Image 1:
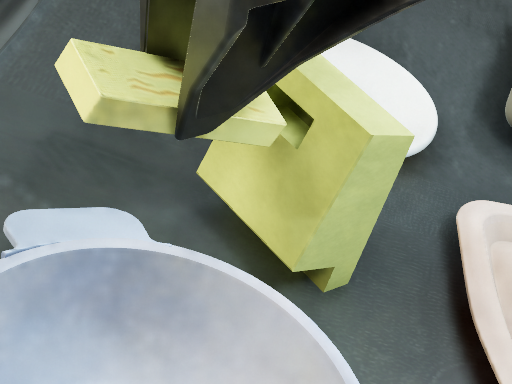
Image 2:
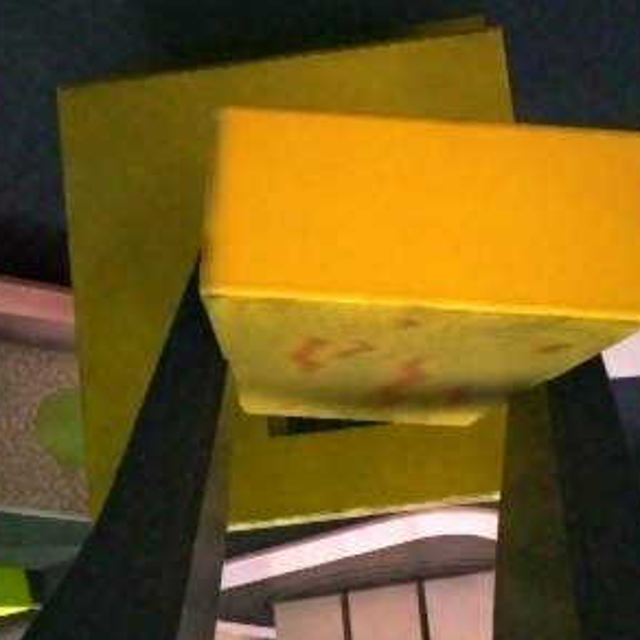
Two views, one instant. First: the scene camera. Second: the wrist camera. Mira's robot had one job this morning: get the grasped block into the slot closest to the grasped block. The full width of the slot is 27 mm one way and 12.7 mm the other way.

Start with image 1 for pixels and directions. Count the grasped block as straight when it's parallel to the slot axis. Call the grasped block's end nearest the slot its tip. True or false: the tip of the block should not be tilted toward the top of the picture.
False

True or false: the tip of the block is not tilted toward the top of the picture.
True

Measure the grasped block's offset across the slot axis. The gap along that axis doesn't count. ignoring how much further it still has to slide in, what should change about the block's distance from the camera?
make it farther

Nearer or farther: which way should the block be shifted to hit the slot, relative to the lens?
Farther

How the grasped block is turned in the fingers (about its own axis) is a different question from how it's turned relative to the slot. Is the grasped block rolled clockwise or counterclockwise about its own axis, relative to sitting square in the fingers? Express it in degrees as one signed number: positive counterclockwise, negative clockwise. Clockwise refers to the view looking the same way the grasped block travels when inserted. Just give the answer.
+1

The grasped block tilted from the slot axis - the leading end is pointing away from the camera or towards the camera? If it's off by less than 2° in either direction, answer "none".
towards

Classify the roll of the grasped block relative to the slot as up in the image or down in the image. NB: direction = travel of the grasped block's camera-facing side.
down

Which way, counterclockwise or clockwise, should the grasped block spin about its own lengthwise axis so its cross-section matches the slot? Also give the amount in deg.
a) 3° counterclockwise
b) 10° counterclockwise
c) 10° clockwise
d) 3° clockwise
b
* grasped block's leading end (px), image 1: (262, 110)
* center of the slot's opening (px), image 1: (281, 112)
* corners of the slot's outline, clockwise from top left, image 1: (265, 74), (314, 119), (297, 150), (249, 104)
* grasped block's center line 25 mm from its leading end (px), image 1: (207, 101)
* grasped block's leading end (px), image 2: (358, 371)
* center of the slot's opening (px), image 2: (374, 372)
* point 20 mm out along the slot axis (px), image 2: (362, 348)
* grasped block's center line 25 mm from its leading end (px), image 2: (373, 340)
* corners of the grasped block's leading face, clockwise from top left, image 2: (248, 316), (472, 330), (468, 426), (242, 413)
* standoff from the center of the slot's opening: 12 mm
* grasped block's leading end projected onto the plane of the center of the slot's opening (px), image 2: (365, 384)
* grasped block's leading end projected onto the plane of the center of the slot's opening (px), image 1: (285, 111)

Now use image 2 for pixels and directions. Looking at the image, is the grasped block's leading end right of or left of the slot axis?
left

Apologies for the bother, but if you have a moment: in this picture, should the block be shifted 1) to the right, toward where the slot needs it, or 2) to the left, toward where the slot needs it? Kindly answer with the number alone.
1

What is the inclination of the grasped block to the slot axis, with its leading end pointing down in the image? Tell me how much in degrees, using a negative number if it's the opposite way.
-1
